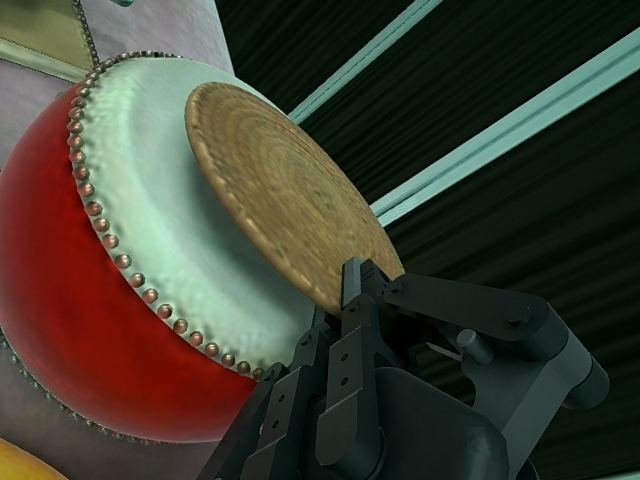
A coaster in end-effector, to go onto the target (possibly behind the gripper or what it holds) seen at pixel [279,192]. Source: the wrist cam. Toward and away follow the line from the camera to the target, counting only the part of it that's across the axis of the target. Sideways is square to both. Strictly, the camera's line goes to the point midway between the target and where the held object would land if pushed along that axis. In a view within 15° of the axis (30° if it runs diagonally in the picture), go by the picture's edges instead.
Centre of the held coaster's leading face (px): (310, 201)
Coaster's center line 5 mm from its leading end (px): (317, 195)
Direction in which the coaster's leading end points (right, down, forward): [-0.73, 0.58, 0.37]
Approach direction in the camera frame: [-0.74, 0.49, 0.47]
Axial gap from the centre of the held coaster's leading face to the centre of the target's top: 22 mm
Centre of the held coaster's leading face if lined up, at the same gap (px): (307, 171)
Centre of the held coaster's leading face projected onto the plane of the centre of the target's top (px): (281, 223)
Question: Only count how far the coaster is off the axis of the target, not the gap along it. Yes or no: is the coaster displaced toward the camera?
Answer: Yes
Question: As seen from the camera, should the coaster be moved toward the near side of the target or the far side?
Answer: far
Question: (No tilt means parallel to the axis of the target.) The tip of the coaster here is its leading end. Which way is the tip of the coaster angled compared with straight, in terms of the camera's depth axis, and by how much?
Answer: Toward the camera, 7°
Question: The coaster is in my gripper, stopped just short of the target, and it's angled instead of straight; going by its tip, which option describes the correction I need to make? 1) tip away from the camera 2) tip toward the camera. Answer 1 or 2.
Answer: 1
